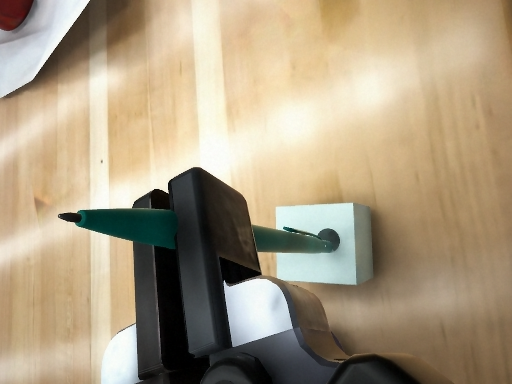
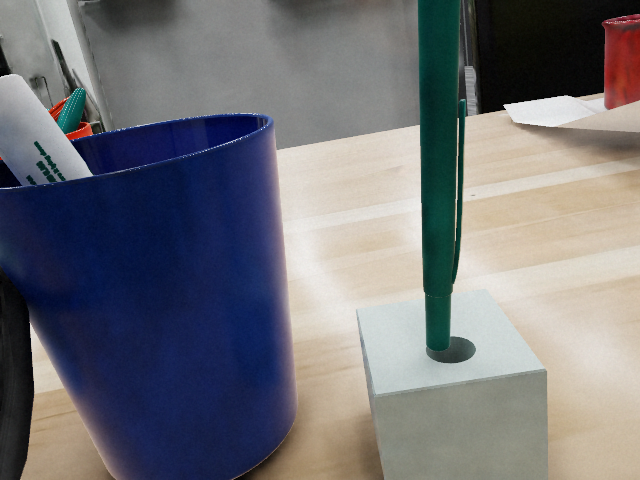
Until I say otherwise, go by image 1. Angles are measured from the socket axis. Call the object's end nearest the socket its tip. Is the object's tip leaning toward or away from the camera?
It's leaning away from the camera.
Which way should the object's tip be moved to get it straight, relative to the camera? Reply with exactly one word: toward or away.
toward
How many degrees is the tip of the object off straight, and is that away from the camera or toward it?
4°, away from the camera
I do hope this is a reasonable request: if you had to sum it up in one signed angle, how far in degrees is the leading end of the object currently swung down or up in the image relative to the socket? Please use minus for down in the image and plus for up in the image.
-4°
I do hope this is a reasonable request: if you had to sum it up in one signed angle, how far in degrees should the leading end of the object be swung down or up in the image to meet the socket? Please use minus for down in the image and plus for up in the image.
+4°
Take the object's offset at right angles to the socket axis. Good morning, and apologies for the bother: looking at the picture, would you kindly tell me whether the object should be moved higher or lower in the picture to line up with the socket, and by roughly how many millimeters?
Higher, by 3.1 mm
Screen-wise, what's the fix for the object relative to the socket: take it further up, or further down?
Take it further up on the screen.
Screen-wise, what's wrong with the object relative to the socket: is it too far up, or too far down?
It's too far down on the screen.
